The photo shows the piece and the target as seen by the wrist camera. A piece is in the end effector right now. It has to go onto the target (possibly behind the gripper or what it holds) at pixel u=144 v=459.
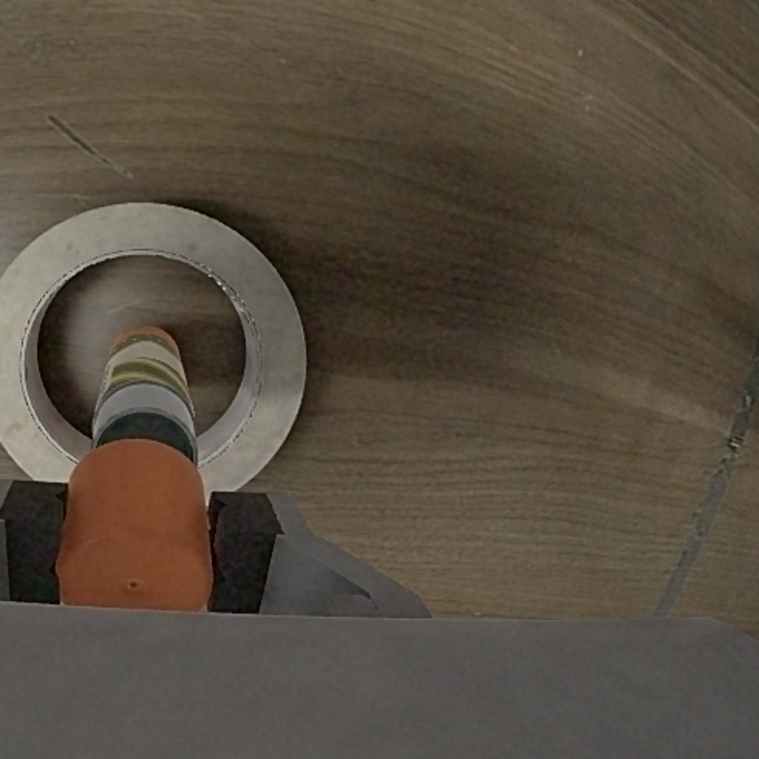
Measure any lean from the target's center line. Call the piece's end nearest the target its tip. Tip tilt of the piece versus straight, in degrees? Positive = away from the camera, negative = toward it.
-12°
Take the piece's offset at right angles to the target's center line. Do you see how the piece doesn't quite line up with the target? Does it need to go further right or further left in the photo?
It needs to go further right.
